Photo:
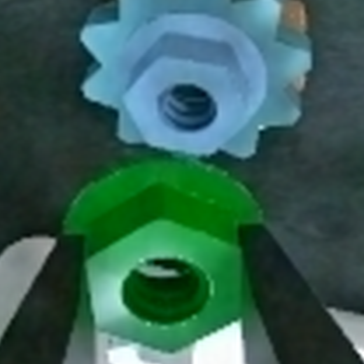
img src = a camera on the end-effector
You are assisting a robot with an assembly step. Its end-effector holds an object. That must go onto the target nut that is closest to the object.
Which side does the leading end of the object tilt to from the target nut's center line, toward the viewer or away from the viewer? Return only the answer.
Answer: Away

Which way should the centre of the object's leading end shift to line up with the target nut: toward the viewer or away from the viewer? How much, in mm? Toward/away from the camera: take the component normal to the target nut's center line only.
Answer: 0.5 mm toward

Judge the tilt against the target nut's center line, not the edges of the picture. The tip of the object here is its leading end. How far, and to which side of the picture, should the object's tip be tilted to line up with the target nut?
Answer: 8° to the right

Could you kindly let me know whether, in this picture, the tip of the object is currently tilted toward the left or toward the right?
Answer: The tip is tilted toward the left.

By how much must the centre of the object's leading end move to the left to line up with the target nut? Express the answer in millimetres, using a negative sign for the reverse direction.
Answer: 0.3

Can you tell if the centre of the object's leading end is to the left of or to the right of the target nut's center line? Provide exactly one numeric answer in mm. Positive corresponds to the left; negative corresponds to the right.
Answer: -0.3

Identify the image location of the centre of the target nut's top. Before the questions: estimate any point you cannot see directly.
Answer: x=186, y=108

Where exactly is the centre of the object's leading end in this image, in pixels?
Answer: x=163, y=245

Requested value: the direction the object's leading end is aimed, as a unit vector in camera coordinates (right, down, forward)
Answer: [-0.03, -0.44, 0.90]

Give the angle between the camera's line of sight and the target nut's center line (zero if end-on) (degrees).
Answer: 38

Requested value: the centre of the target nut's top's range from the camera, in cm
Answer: 13.3 cm

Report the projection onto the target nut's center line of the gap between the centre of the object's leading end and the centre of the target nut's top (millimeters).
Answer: 37.1

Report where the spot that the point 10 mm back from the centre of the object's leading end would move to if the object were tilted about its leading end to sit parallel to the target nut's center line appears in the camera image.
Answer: x=155, y=293

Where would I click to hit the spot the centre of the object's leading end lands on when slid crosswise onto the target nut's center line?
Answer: x=162, y=243

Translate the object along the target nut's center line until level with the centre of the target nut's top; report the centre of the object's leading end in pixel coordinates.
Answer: x=187, y=110

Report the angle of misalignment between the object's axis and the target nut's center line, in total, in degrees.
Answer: 17
